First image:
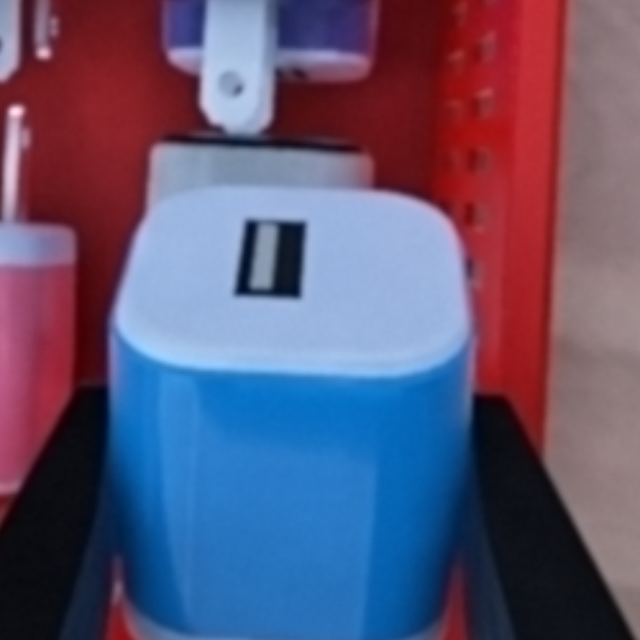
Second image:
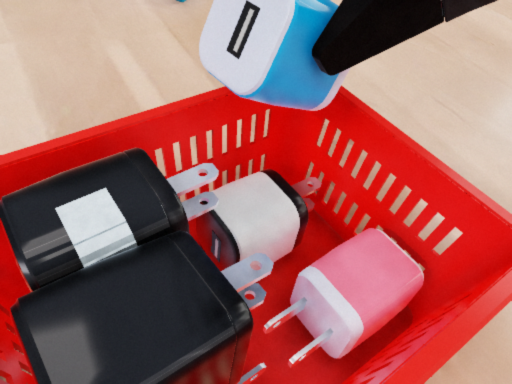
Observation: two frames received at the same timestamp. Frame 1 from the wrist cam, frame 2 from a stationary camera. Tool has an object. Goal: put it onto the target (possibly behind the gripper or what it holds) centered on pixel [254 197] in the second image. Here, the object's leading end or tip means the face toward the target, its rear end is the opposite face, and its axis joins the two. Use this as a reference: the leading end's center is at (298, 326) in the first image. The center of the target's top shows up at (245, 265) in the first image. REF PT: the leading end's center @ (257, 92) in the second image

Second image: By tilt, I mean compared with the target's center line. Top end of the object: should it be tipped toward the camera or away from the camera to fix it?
toward

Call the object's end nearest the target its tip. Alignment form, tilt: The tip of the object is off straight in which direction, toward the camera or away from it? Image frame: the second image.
The tip is off straight by 22.7° toward the camera.

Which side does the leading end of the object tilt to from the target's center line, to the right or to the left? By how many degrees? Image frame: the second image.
Left, 18.1 degrees

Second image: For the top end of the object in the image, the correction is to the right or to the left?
left

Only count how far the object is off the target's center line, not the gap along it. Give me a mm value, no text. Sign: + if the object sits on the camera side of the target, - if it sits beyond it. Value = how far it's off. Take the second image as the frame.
-10

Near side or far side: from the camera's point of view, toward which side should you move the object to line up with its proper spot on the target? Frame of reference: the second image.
Near side

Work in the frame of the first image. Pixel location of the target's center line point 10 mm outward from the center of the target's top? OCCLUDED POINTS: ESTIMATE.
(234, 269)

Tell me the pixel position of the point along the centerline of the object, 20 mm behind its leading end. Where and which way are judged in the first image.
(289, 454)

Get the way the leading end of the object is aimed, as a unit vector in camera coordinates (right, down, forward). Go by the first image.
[0.08, -0.47, 0.88]

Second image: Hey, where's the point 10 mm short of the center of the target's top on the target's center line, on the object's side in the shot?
(258, 178)

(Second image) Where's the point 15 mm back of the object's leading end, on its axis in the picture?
(280, 45)

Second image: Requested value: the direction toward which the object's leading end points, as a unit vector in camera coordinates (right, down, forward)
[-0.44, 0.81, 0.40]

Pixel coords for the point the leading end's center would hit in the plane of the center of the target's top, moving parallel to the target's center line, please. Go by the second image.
(246, 175)

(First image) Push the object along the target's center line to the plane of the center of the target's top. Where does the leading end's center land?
(326, 299)
